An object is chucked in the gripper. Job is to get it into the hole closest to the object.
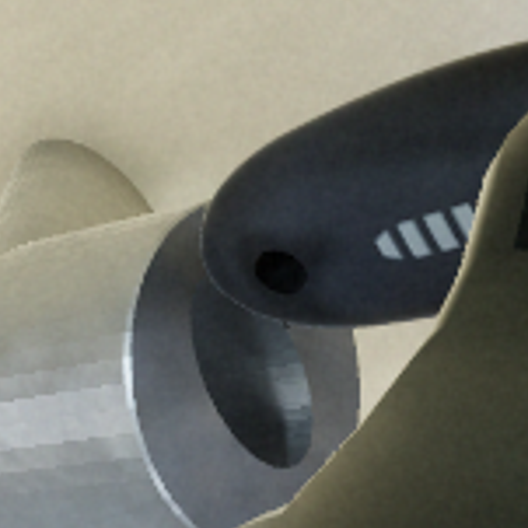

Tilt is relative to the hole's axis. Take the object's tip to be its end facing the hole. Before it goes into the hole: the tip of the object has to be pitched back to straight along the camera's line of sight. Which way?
Away from the lens
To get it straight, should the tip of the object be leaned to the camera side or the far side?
Lean it 7.8° to the far side.
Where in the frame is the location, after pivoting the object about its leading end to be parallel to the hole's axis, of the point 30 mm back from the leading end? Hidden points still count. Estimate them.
x=396, y=228
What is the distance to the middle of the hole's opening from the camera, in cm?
22.8 cm
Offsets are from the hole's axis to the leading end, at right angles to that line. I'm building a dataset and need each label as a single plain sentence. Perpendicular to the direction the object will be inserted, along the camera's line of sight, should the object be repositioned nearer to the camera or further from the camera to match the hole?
It should be repositioned further from the camera.
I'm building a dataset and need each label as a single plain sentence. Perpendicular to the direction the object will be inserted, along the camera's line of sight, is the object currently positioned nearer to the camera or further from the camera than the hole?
It is positioned nearer to the camera.
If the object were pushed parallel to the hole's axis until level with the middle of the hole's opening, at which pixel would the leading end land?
x=195, y=270
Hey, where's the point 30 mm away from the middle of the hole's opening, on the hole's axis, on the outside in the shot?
x=438, y=340
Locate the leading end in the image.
x=210, y=267
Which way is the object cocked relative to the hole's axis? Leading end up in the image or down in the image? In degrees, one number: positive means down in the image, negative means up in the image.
+5.2
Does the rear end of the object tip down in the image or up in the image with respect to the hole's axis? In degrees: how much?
Up, 5.2°
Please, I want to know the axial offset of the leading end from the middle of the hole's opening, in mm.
3 mm
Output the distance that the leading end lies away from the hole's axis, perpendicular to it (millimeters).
16 mm
